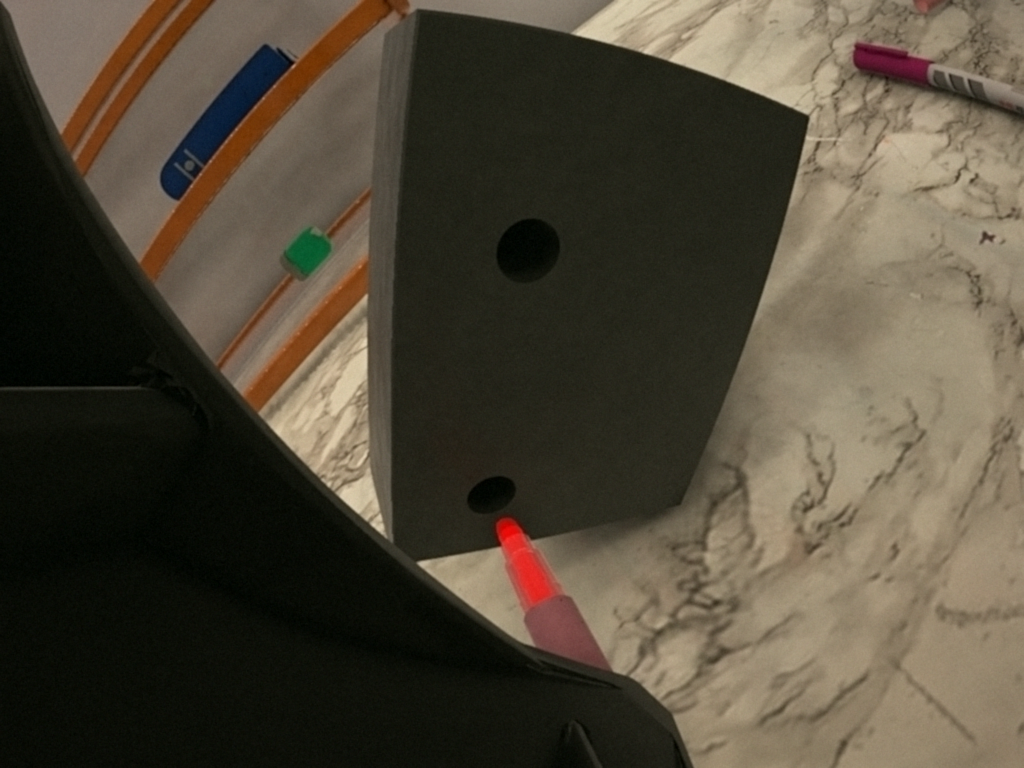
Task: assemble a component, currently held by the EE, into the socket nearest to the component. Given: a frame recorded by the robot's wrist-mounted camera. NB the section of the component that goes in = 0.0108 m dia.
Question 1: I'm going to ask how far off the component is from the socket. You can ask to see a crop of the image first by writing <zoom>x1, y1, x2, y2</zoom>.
<zoom>330, 430, 600, 700</zoom>
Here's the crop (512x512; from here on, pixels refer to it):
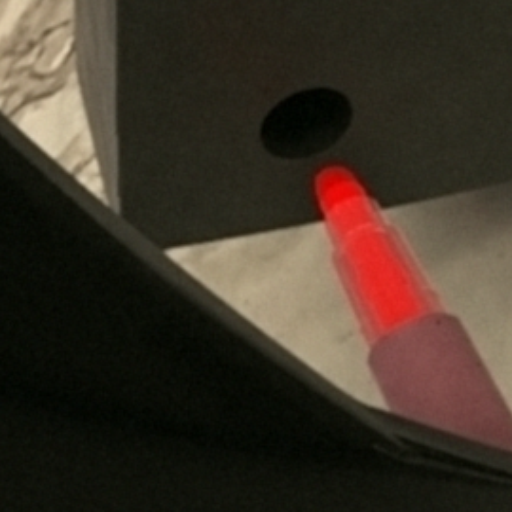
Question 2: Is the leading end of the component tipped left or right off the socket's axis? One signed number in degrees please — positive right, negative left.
0
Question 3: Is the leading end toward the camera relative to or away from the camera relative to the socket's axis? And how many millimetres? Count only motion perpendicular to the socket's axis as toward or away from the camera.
Away, 6.3 mm
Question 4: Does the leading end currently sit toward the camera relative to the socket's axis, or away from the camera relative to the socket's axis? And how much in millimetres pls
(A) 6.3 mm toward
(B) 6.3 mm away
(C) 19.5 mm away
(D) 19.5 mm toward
B
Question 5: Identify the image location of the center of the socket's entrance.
[306, 124]
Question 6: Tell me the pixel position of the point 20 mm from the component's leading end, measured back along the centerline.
[392, 299]
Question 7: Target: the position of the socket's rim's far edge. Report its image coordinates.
[320, 152]
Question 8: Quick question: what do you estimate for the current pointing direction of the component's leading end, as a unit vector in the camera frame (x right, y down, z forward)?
[-0.35, -0.52, 0.78]
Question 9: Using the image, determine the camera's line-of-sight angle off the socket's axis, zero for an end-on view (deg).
49°
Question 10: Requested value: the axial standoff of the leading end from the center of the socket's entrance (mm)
2.8 mm
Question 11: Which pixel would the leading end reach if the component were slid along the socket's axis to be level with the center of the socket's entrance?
[321, 154]
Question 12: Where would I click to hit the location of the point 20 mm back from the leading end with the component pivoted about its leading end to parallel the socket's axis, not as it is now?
[393, 299]
